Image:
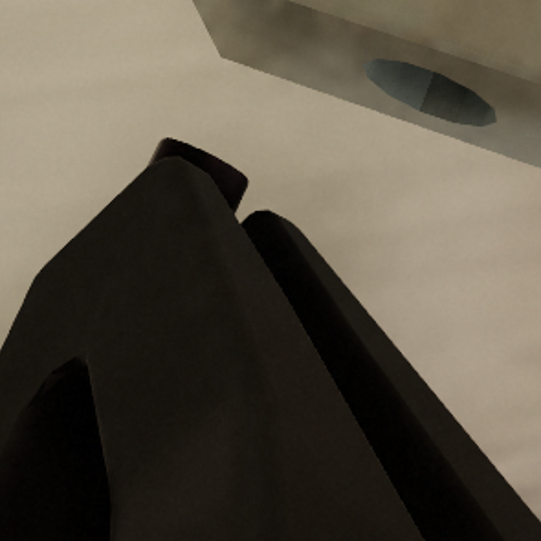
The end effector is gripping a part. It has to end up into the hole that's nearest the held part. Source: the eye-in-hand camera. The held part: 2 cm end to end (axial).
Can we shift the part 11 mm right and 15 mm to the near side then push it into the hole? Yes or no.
No. Tilt the part's tail end 2° right and 4° to the near side, pivoting on its leading end. Then make that move, and guide it straight in.
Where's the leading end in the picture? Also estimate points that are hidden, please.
(205, 159)
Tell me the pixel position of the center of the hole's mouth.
(429, 93)
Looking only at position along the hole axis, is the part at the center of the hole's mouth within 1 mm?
no
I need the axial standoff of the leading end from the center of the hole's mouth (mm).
6
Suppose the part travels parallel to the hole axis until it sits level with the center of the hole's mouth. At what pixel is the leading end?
(239, 82)
